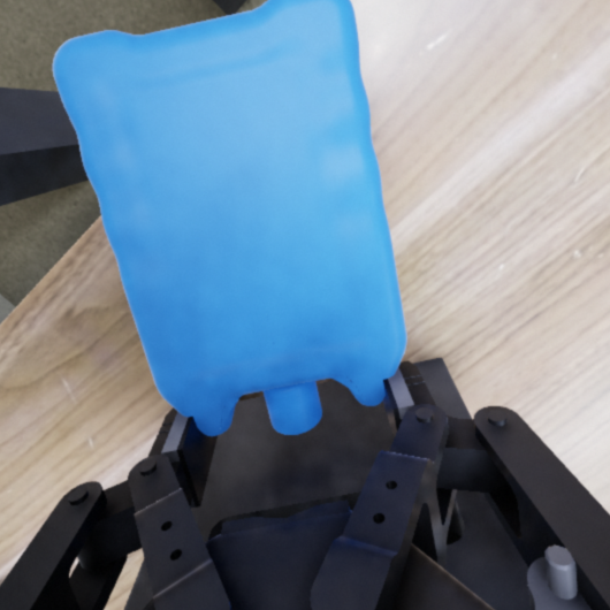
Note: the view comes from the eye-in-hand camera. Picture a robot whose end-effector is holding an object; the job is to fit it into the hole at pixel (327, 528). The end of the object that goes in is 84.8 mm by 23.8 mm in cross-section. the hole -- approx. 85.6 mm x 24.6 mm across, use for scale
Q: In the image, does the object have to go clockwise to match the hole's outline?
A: Yes.
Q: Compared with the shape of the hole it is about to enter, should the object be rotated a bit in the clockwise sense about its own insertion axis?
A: Yes
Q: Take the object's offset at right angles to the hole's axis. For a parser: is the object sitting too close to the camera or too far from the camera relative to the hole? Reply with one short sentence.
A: It is too far from the camera.
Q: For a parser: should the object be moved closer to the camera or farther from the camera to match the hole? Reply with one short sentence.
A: It should be moved closer to the camera.
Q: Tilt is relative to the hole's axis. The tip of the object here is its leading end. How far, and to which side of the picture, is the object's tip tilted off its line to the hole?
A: 3.9° to the left
